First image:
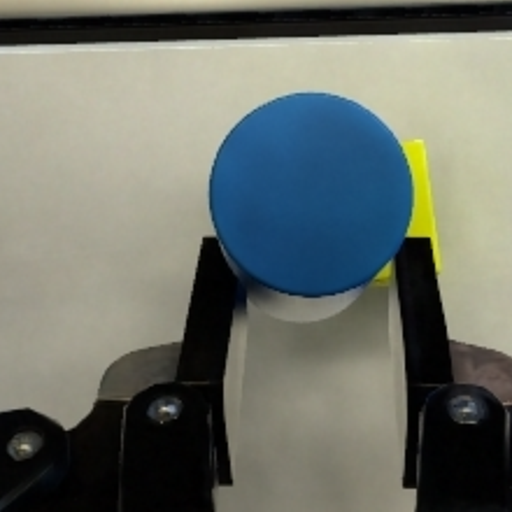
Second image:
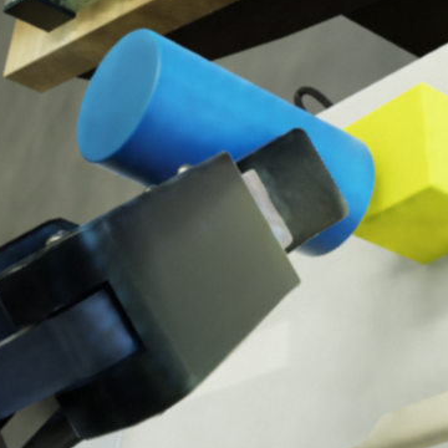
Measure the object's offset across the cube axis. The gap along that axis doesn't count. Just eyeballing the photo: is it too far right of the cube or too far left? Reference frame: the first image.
It's too far left.
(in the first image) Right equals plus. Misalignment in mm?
-13.5 mm
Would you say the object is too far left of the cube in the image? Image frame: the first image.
Yes
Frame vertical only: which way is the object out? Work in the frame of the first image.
Toward the bottom
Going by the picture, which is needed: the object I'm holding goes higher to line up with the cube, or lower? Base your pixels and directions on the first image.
higher
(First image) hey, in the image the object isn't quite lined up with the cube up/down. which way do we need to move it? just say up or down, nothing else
up
